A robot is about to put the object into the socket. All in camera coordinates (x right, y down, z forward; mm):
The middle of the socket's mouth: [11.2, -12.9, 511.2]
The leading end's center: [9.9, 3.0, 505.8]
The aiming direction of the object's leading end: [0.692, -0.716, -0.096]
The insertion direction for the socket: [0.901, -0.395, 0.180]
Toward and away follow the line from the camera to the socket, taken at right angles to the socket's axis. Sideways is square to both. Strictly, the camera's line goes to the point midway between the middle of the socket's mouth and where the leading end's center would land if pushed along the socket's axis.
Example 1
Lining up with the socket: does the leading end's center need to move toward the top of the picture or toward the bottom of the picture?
up

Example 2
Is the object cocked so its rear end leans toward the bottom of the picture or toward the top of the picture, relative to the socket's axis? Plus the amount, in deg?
down, 22°

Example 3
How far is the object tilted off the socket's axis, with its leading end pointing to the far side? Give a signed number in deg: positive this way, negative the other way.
-16

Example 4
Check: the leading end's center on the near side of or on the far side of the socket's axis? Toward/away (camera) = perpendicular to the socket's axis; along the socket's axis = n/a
near side
